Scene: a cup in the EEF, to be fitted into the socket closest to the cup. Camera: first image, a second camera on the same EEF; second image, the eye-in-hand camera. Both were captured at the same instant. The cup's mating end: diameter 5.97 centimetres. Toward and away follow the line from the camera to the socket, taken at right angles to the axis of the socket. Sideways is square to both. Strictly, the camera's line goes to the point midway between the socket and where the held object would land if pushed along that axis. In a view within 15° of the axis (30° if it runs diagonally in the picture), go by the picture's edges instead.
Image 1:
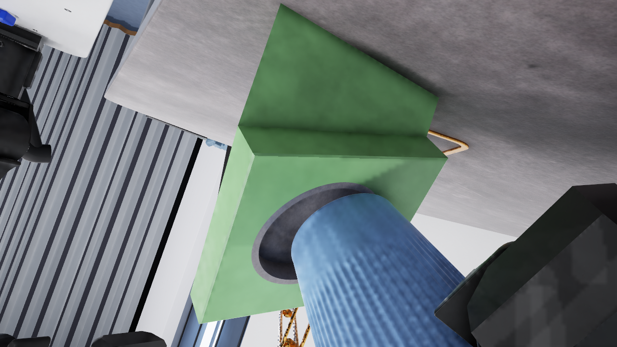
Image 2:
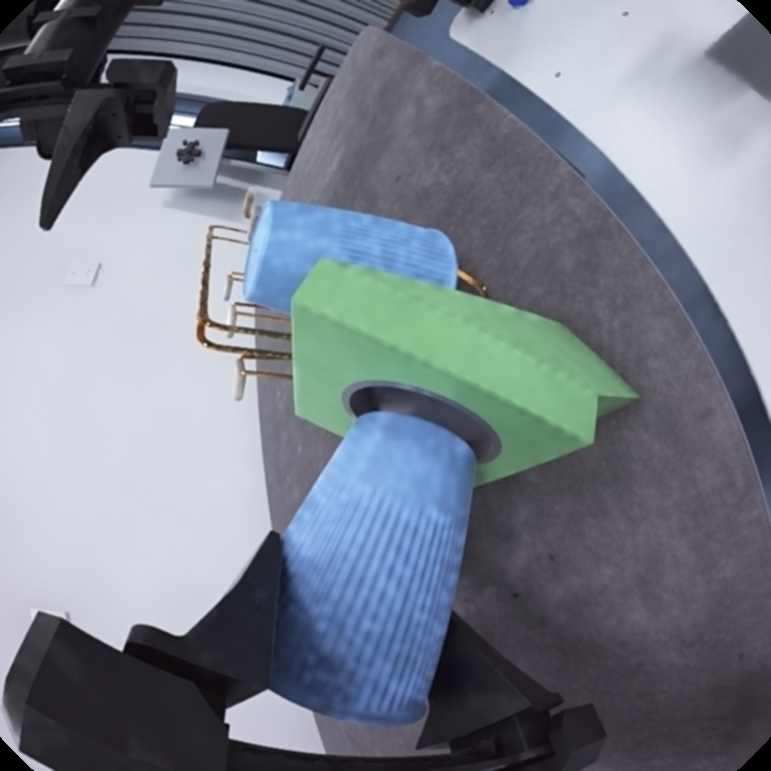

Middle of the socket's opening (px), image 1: [318, 237]
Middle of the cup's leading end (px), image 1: [343, 234]
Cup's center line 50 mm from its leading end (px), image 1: [390, 317]
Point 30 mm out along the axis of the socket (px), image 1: [346, 283]
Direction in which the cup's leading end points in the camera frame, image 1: [-0.35, -0.61, 0.71]
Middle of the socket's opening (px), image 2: [419, 429]
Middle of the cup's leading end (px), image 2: [414, 444]
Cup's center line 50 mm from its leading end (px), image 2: [374, 550]
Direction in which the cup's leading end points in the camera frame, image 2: [0.35, -0.80, 0.50]
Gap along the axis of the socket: 2.6 mm
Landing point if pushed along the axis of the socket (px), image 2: [416, 439]
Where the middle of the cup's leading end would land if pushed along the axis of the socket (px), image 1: [341, 231]
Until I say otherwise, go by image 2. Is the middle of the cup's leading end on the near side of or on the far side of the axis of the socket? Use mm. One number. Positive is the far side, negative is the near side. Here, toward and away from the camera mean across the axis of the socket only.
12.8
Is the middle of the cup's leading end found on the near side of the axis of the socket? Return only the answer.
No
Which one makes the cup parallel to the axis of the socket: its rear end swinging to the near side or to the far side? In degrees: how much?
Far side, 3°
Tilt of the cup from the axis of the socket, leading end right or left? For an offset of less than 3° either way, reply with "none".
none
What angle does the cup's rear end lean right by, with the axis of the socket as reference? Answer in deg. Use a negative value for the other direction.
1
